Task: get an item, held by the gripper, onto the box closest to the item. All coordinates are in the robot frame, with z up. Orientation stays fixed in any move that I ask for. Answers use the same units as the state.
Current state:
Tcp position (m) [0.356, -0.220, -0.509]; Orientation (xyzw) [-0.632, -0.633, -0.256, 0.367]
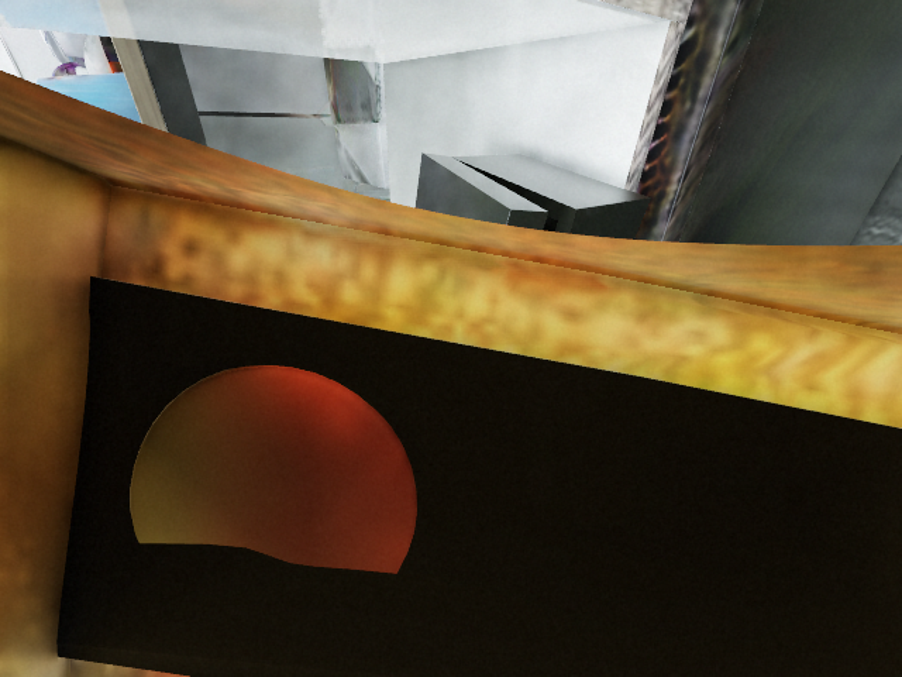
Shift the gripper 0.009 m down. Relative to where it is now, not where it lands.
[0.000, 0.000, -0.009]
